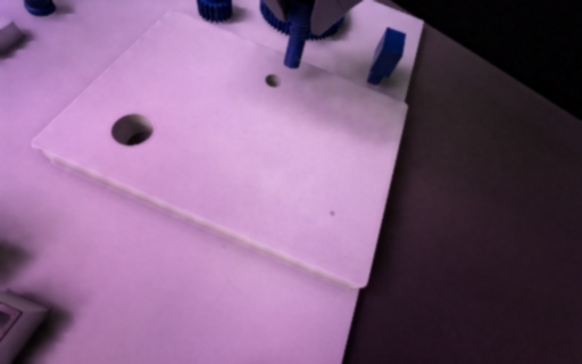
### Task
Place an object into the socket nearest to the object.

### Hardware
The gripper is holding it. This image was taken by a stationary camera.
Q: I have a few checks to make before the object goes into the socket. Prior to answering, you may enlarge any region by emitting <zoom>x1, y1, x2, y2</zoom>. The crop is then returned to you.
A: <zoom>220, 0, 360, 140</zoom>
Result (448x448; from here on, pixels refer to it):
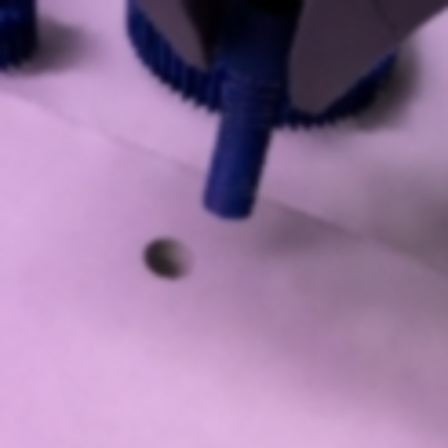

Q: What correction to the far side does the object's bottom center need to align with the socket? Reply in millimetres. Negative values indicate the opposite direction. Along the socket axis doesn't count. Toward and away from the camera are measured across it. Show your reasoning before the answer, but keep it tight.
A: Bottom at (226, 207), socket at (170, 257)
Gap along the axis ≈ 11.1 mm
Pushed straight in, it lands at (217, 260)
Its miss has a component of 5.4 px to the far side
Scale that way ≈ 4.37 px/mm
Offset = 5.4 / 4.37 = 1.2 mm
Answer: -1.2

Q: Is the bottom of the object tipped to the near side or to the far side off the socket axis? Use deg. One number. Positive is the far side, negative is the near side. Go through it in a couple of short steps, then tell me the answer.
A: If it were straight, the object would be seen about 50° from end-on
It's seen about 66° from end-on
Its back end leans 66 - 50 = 16° to the far side, so its bottom points to the near side
Answer: -16

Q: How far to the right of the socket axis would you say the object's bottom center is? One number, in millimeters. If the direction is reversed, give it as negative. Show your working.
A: Bottom at (226, 207), socket at (170, 257)
Gap along the axis ≈ 11.1 mm
Pushed straight in, it lands at (217, 260)
Its miss has a component of 46.3 px right
Scale that way ≈ 5.91 px/mm
Offset = 46.3 / 5.91 = 7.8 mm
Answer: 7.8

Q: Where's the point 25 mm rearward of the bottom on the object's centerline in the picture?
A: (269, 27)

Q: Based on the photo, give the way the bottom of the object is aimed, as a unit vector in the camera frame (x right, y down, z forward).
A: [-0.23, 0.63, 0.75]

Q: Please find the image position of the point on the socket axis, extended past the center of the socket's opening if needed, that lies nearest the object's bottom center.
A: (176, 203)

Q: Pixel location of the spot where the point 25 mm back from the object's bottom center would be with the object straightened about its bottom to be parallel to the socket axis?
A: (254, 49)
